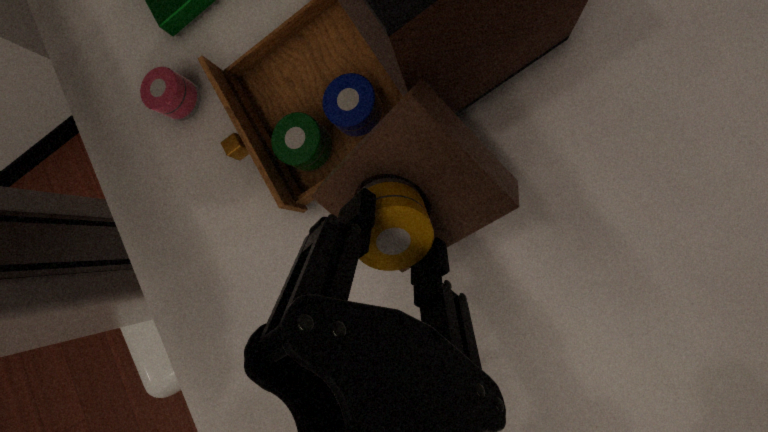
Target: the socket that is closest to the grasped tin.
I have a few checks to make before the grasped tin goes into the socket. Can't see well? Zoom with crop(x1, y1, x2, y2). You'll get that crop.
crop(310, 120, 480, 290)
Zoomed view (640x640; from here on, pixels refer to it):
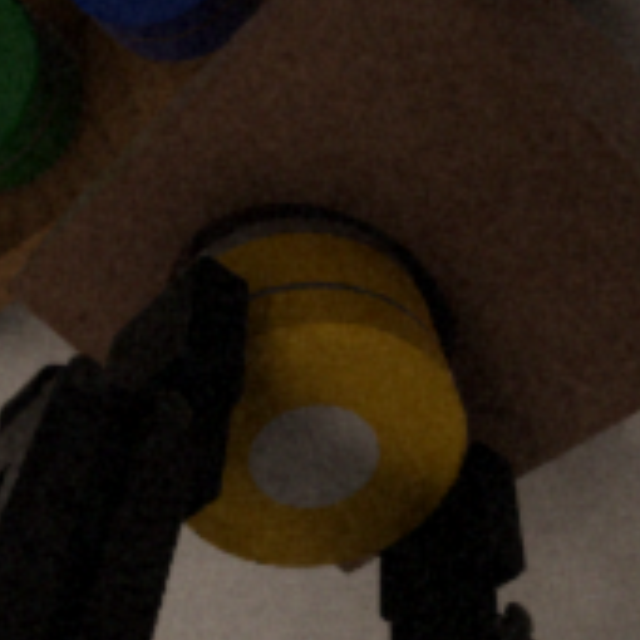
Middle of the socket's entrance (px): (306, 333)
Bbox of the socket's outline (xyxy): [164, 202, 456, 446]
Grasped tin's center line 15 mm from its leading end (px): (303, 400)
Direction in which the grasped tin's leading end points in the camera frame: [-0.10, -0.56, 0.82]
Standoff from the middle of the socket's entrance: 6.9 mm
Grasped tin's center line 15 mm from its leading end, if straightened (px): (261, 404)
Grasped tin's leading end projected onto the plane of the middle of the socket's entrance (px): (303, 308)
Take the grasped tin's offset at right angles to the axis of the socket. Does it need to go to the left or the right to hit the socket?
right
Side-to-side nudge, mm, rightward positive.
1.8 mm
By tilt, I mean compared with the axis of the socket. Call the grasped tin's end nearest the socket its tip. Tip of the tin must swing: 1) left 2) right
2
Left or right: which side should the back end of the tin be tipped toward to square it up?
Left
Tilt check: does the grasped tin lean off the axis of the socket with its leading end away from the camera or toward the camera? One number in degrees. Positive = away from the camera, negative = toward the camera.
11.1
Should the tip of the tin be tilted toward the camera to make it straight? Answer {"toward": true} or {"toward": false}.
{"toward": true}
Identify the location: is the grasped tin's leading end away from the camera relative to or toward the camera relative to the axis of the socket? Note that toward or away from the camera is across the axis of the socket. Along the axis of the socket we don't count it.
Toward
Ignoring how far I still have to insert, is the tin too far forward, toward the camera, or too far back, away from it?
It's too far forward.
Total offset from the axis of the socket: 4.5 mm
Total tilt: 21.4°
